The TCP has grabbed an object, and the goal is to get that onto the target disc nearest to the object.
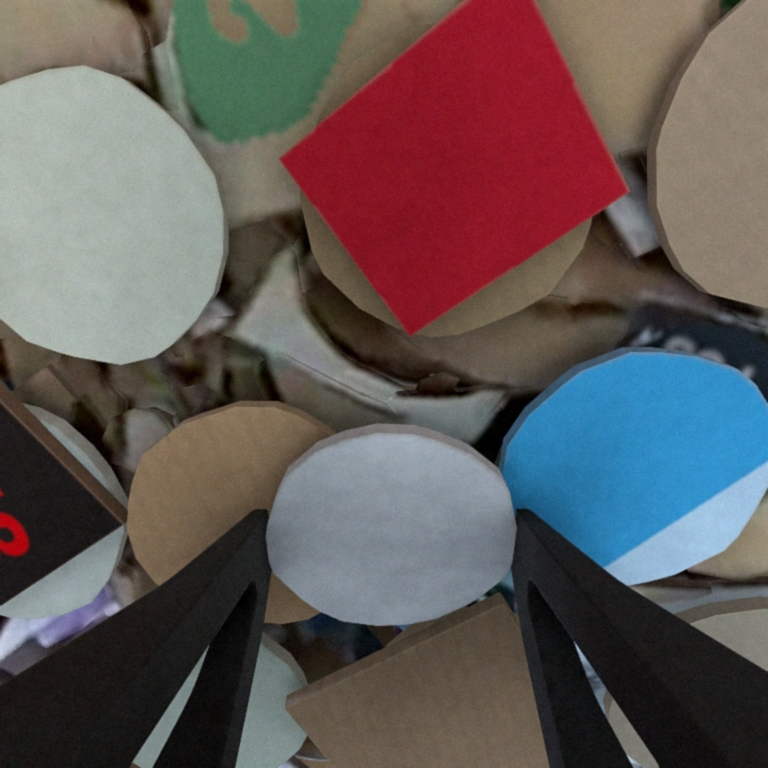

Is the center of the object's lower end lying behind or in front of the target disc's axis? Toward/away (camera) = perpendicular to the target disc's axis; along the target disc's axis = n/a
In front

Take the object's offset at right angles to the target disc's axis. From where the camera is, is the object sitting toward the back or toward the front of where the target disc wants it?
front

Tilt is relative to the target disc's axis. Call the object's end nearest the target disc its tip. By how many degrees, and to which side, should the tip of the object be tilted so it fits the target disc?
2° to the right

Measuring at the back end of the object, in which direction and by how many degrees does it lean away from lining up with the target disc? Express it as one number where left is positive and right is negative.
-2°

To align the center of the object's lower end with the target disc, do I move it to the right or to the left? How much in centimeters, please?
Left, 3.08 cm

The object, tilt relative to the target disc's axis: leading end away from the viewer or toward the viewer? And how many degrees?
Toward, 6°

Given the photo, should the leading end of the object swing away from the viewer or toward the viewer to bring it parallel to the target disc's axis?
Away

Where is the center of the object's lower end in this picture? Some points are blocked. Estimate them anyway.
[391, 530]

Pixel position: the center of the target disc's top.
[252, 525]

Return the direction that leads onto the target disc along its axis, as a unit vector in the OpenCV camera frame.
[0.00, -0.33, 0.94]

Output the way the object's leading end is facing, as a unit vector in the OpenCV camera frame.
[-0.02, -0.43, 0.90]

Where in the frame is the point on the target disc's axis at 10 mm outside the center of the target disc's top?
[241, 553]

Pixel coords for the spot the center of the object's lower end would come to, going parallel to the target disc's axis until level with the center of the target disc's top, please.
[391, 521]

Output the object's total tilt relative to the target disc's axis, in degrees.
7°
